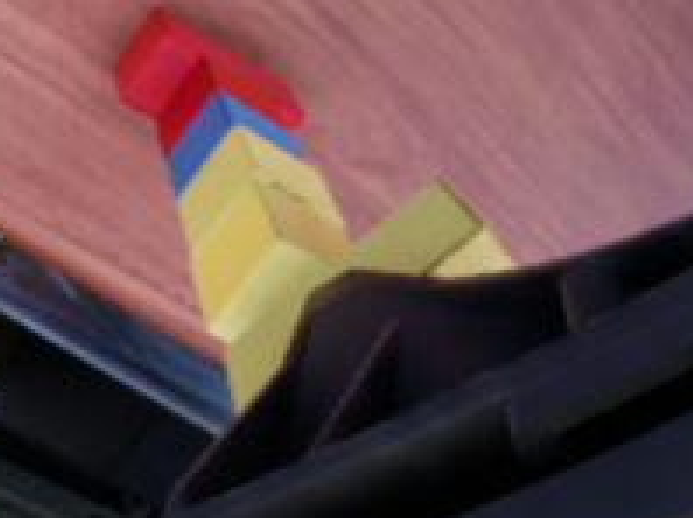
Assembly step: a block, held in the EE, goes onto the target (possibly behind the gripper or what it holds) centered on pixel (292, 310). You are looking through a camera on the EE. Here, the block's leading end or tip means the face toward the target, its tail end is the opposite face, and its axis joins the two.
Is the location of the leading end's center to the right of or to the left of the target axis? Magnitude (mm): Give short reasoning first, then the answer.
Leading end at [367, 306], target at [292, 310]
Gap along the axis ≈ 10.9 mm
Pushed straight on, it lands at [352, 278]
Its miss has a component of 67.6 px to the right
Scale that way ≈ 4.31 px/mm
Offset = 67.6 / 4.31 = 15.7 mm
So: right, 15.7 mm
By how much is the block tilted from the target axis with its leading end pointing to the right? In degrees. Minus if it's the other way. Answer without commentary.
0
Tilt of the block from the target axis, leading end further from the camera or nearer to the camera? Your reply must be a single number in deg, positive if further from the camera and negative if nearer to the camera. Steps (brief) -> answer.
Leading end at [367, 306]
10 mm back along its center line: [378, 328]
If it were straight, that would be at [381, 334]
The difference has a component of 6.7 px nearer to the camera
At about 3.38 px/mm, that's 6.7 / 3.38 = 2.0 mm
Its tail end leans asin(2.0 / 10) = 12° that way, so its leading end points further from the camera
So: 12
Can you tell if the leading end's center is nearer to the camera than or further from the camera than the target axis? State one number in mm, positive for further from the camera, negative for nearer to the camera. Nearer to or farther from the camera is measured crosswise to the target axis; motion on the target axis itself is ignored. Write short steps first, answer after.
Leading end at [367, 306], target at [292, 310]
Gap along the axis ≈ 10.9 mm
Pushed straight on, it lands at [352, 278]
Its miss has a component of 3.5 px nearer to the camera
Scale that way ≈ 3.3 px/mm
Offset = 3.5 / 3.3 = 1.1 mm
So: -1.1
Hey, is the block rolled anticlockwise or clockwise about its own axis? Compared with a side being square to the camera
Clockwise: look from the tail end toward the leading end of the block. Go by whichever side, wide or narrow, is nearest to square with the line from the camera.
anticlockwise
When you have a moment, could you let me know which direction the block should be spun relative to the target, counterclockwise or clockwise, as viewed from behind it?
Counterclockwise
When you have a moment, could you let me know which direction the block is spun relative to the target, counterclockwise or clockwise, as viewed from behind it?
Clockwise
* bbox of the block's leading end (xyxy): [220, 174, 507, 426]
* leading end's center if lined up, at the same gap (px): [304, 339]
